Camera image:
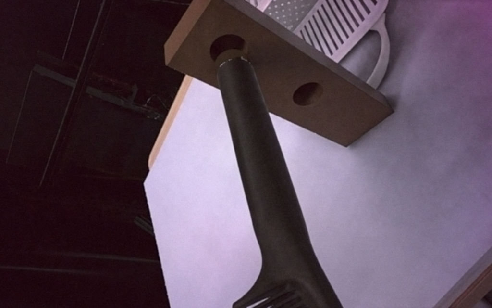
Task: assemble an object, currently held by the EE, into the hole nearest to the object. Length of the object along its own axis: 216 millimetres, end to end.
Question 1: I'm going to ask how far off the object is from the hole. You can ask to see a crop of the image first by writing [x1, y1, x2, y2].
[140, 0, 330, 190]
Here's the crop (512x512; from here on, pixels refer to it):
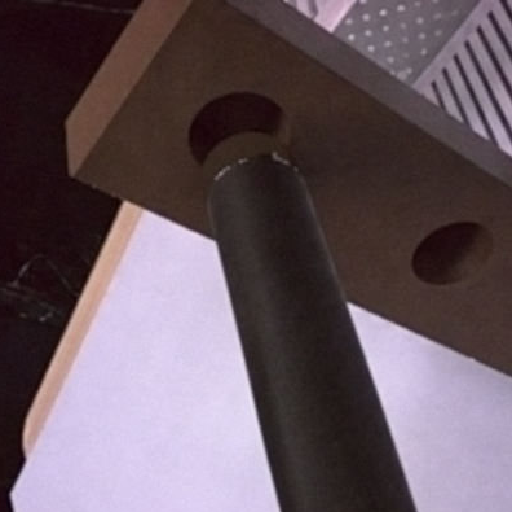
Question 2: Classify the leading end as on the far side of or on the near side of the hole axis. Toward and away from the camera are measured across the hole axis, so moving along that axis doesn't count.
Far side
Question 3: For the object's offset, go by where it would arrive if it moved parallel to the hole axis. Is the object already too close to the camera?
No
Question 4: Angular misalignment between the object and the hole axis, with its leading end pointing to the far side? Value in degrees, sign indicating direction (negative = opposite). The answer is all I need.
-0.7
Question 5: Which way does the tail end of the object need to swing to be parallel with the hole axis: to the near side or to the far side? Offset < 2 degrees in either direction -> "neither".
neither
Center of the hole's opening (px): [239, 137]
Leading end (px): [248, 169]
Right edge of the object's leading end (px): [294, 156]
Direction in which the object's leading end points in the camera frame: [-0.19, -0.79, 0.58]
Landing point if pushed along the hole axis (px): [242, 144]
